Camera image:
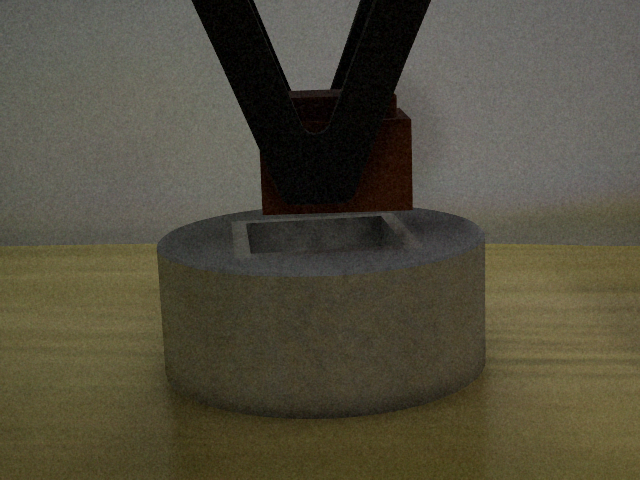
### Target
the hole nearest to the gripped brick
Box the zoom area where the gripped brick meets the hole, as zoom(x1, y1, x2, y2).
zoom(140, 0, 500, 360)
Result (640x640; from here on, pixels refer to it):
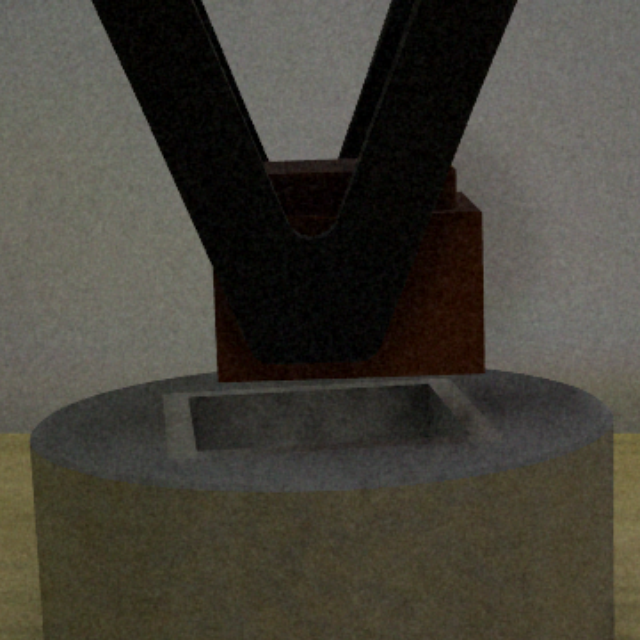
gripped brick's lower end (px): [349, 356]
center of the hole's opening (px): [321, 415]
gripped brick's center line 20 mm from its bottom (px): [344, 198]
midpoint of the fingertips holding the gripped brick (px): [312, 340]
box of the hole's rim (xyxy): [188, 383, 471, 451]
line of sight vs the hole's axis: 78°
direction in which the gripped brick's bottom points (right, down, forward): [0.03, 0.98, 0.20]
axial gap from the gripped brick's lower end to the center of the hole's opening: 7 mm
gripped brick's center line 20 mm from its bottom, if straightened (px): [343, 198]
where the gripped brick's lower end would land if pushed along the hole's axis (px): [351, 410]
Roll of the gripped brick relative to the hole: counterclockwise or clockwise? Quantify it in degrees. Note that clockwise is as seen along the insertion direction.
clockwise, 6°
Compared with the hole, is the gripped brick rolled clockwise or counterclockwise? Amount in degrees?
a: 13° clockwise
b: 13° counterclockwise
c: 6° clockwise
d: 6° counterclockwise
c
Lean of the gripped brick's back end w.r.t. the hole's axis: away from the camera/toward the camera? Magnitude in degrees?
away, 1°
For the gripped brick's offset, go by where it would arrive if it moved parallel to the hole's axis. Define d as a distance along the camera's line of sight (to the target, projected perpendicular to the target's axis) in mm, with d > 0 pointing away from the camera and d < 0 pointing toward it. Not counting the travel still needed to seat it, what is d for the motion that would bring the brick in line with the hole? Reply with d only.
-2
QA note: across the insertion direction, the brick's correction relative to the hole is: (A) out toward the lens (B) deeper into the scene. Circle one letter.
A
